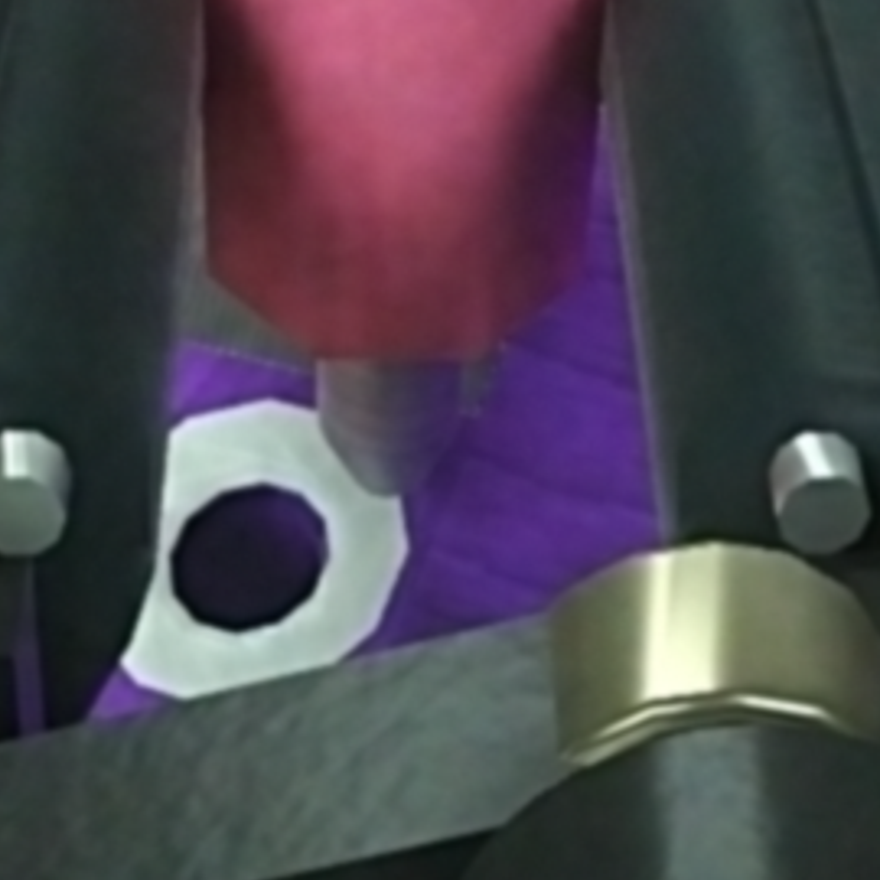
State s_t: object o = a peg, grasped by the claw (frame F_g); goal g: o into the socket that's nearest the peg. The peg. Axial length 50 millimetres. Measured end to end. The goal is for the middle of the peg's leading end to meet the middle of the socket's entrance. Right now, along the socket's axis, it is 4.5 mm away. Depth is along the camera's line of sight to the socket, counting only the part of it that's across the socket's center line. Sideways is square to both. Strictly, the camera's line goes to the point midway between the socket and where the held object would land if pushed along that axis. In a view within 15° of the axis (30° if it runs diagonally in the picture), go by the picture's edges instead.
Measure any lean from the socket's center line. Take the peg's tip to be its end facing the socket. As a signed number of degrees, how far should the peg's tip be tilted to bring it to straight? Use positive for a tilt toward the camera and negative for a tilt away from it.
-5°

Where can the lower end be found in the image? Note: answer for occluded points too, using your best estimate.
(387, 471)

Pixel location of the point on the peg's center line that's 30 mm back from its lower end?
(400, 87)

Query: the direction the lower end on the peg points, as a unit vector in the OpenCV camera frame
[-0.06, 0.74, 0.67]

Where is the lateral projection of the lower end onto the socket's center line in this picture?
(225, 512)

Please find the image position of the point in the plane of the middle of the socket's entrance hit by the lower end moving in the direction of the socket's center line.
(402, 506)

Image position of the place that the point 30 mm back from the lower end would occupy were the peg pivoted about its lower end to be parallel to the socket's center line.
(261, 180)

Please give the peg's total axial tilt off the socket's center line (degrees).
16 degrees
